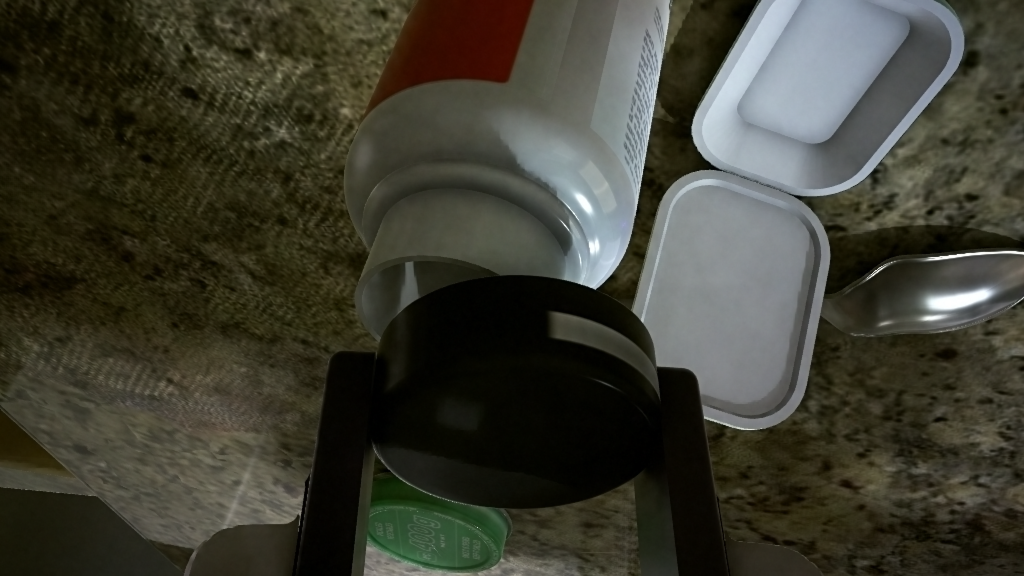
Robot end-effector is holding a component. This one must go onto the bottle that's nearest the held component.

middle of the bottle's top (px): (452, 322)
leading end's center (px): (516, 360)
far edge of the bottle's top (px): (440, 374)
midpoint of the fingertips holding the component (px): (511, 397)
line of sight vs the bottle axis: 55 deg
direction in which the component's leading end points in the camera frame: [0.00, -0.78, 0.63]
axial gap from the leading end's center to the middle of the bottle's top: 8.7 mm
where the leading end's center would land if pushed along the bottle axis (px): (527, 313)

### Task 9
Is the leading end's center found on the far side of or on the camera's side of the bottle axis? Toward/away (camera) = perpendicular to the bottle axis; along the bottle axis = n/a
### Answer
camera's side

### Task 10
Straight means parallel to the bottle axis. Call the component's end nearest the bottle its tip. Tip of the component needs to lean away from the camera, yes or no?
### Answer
No

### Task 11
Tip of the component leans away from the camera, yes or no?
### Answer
Yes

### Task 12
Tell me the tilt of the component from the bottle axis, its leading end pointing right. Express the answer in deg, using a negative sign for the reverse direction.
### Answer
-11

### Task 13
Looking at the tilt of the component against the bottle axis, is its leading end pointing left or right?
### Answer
left
